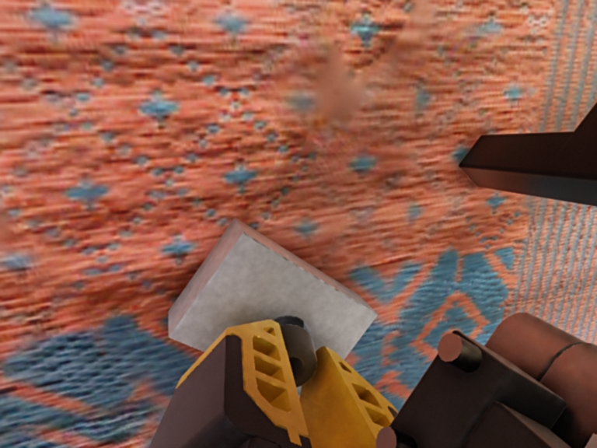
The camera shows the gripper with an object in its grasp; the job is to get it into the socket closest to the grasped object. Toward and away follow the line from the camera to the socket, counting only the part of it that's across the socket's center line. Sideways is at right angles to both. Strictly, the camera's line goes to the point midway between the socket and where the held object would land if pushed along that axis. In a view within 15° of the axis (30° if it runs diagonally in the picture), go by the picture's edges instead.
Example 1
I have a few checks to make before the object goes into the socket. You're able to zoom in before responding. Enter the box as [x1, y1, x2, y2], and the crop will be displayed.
[230, 290, 330, 390]
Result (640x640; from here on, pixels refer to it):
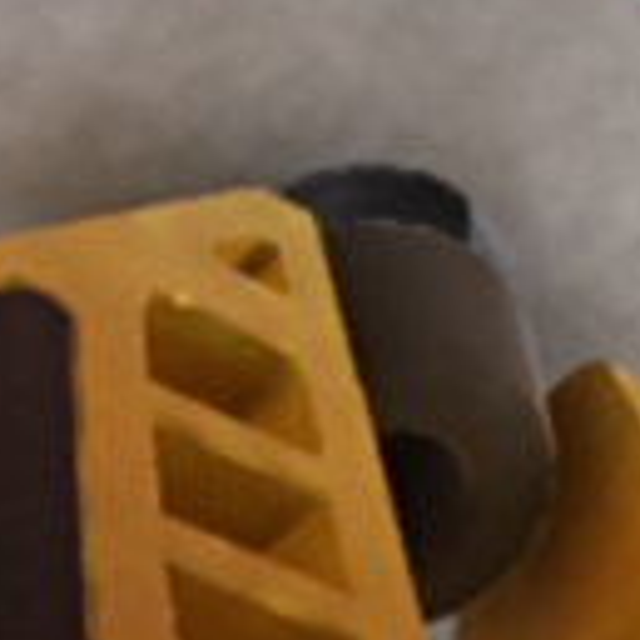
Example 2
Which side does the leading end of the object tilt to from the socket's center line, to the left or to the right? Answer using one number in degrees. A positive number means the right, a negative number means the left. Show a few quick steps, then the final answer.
Leading end at [349, 363]
10 mm back along its center line: [375, 468]
If it were straight, that would be at [394, 455]
The difference has a component of 22.1 px to the left
At about 15.44 px/mm, that's 22.1 / 15.44 = 1.4 mm
Its tail end leans asin(1.4 / 10) = 8° that way, so its leading end points to the right
Final answer: 8
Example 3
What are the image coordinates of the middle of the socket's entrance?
[338, 328]
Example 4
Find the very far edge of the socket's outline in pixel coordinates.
[400, 457]
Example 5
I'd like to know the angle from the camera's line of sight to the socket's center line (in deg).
40 degrees
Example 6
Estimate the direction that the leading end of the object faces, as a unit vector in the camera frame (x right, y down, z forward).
[-0.21, -0.38, 0.90]
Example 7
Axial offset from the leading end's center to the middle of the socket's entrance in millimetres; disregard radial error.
3.8 mm
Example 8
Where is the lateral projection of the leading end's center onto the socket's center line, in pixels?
[354, 361]
